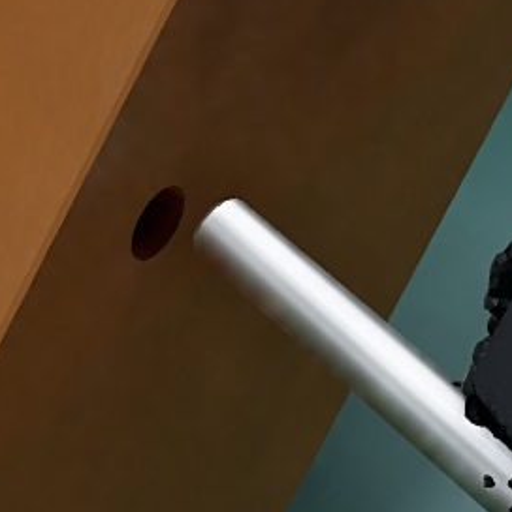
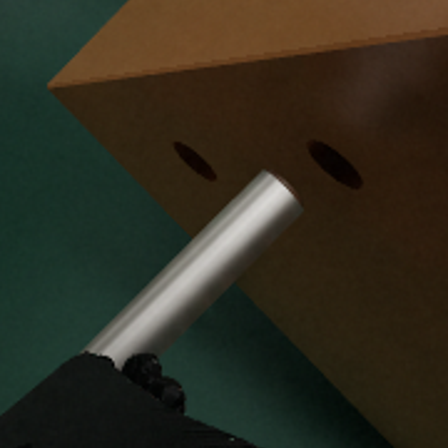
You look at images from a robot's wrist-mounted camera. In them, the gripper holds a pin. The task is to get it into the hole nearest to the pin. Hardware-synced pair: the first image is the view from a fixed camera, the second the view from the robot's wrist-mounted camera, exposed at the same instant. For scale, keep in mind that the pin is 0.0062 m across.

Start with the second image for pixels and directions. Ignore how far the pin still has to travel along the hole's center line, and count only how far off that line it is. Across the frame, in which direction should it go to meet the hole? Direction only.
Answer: right
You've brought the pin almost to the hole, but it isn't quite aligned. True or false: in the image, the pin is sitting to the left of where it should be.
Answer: True
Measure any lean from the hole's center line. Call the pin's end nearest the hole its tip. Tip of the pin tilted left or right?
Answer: Right
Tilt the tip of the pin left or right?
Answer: Left
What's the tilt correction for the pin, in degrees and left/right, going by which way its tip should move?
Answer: 5° left
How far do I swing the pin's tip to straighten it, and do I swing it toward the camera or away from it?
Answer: 10°, away from the camera
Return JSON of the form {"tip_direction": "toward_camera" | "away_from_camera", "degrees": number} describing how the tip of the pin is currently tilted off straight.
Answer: {"tip_direction": "toward_camera", "degrees": 10}
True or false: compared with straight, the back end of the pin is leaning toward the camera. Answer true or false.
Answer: false
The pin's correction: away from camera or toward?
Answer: Away from the camera.
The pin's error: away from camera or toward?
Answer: Toward the camera.
